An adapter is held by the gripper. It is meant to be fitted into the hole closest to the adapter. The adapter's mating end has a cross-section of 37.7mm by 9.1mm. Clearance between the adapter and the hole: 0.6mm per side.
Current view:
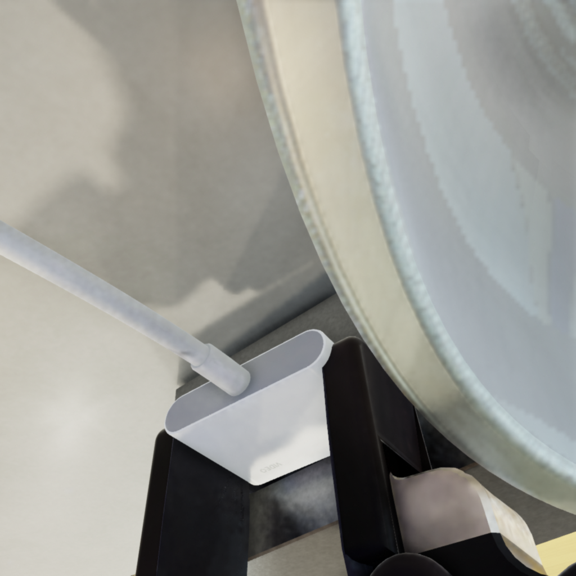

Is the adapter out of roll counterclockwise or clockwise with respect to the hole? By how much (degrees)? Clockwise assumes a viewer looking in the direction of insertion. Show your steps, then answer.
Across its leading end, its midline runs from (246, 472) to (396, 408)
Matched to the hole, that would run from (246, 475) to (396, 406)
So it's rolled about 2° clockwise
Final answer: Clockwise, 2°

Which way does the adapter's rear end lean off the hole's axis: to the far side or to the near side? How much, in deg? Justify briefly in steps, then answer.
Leading end at (317, 442)
50 mm back along its center line: (144, 306)
If it were straight, that would be at (136, 313)
The difference has a component of 1.5 px to the near side
At about 2.59 px/mm, that's 1.5 / 2.59 = 0.6 mm
Its rear end leans asin(0.6 / 50) = 1° that way, so its leading end points to the far side
Final answer: Near side, 1°

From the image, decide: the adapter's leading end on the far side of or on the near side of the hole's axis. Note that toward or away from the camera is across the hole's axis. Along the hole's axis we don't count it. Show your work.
Leading end at (317, 442), hole at (304, 446)
Gap along the axis ≈ 4.1 mm
Pushed straight in, it lands at (328, 450)
Its miss has a component of 22.1 px to the near side
Scale that way ≈ 3.39 px/mm
Offset = 22.1 / 3.39 = 6.5 mm
Final answer: Near side

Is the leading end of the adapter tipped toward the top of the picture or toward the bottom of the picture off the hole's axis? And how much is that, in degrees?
Down, 2°
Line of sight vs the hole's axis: 44°
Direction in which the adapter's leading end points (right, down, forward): [0.58, 0.59, 0.56]
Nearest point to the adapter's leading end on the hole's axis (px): (293, 438)
